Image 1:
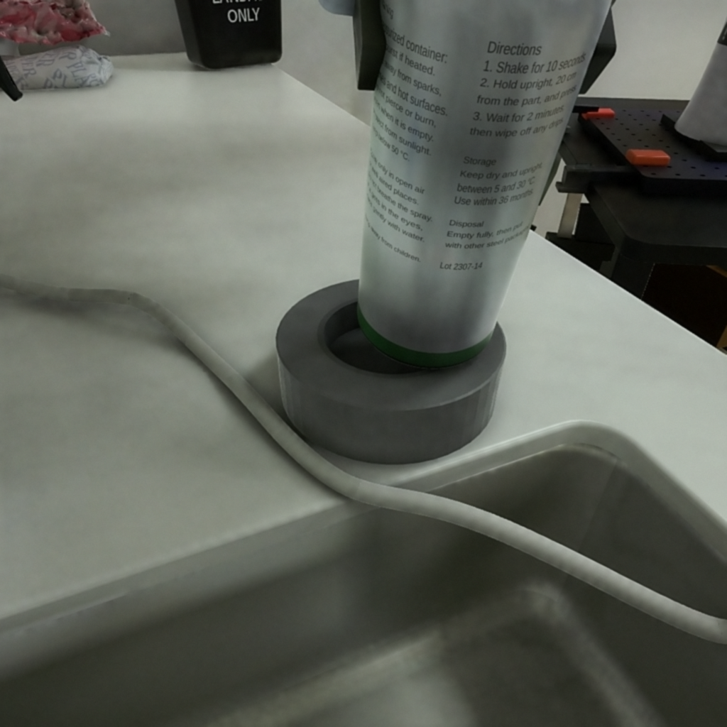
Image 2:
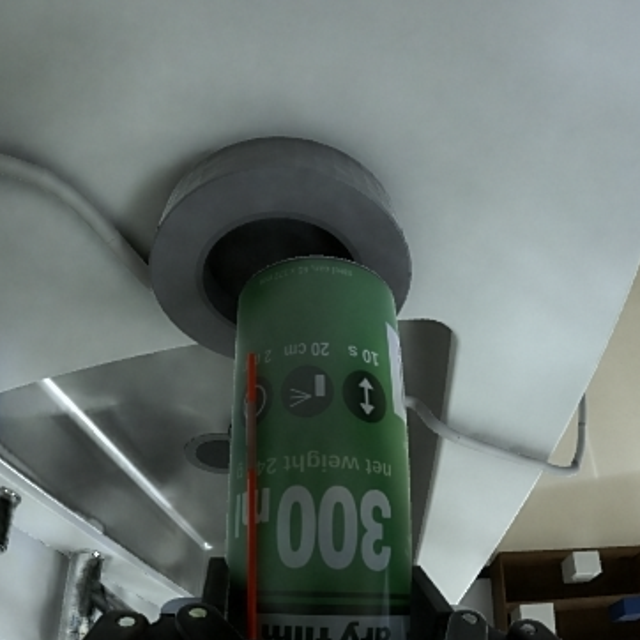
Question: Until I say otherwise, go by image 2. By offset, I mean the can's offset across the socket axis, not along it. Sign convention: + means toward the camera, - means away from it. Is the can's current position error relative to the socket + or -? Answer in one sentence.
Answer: The error is -.

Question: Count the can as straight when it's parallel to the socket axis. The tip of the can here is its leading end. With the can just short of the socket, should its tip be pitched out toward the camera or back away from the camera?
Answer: Back away from the camera

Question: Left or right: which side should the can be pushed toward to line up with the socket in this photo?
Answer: left

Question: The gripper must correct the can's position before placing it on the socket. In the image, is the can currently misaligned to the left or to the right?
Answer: To the right

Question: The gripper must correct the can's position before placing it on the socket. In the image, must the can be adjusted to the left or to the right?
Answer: To the left
